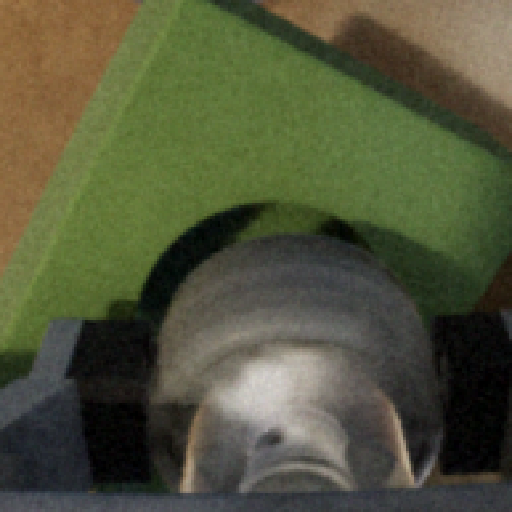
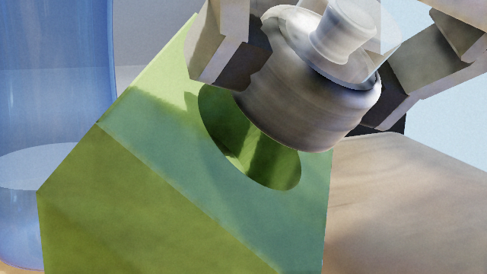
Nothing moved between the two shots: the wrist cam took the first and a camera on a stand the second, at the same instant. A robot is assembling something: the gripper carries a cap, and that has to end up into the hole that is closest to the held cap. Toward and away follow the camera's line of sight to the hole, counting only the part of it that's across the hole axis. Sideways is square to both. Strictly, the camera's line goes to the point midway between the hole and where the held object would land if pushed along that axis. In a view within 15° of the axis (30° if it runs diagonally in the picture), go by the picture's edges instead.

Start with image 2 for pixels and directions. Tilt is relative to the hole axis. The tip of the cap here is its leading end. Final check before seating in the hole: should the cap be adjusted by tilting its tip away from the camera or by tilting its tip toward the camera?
It should be adjusted by tilting its tip 8° toward the camera.
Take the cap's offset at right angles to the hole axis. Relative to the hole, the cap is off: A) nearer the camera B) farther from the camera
B
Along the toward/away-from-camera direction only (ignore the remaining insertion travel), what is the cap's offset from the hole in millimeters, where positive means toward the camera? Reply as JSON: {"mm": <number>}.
{"mm": -2.9}
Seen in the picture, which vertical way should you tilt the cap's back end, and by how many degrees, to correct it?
Down, 8°
